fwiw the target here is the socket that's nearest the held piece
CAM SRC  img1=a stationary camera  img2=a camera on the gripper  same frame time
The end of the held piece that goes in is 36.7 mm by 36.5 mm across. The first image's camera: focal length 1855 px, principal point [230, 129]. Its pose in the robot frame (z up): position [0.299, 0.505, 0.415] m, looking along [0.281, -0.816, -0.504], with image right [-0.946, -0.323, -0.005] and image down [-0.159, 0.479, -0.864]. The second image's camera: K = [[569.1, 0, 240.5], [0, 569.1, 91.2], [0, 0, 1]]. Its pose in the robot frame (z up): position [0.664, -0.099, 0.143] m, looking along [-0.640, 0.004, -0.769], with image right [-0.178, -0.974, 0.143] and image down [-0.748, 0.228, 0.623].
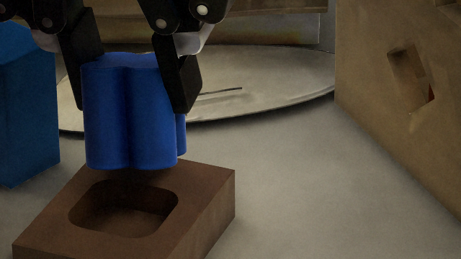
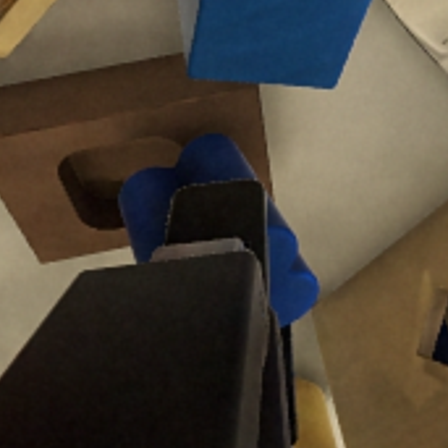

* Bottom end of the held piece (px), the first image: [137, 159]
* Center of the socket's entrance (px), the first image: [123, 207]
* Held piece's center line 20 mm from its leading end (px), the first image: [134, 109]
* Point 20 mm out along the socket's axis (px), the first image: [121, 164]
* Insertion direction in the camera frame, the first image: [0.01, 0.86, 0.50]
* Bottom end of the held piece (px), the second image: [192, 198]
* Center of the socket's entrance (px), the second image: [130, 186]
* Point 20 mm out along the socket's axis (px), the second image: [129, 240]
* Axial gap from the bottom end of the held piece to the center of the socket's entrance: 11 mm
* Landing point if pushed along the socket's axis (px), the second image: [189, 169]
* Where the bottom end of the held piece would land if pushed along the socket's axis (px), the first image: [138, 183]
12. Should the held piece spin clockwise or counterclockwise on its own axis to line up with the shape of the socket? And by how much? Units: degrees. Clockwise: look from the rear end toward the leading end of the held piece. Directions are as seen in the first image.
12° clockwise
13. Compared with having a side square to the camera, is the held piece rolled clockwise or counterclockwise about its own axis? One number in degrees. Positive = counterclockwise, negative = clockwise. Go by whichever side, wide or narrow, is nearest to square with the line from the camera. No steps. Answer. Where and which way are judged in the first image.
-14
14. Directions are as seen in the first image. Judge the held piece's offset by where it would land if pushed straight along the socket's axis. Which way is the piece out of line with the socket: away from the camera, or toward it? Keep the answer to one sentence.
It is out of line away from the camera.
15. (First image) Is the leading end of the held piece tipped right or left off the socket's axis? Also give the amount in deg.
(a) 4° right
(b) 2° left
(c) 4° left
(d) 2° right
d
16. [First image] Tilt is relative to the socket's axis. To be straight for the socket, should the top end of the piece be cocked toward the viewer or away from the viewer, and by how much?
Toward the viewer, 17°
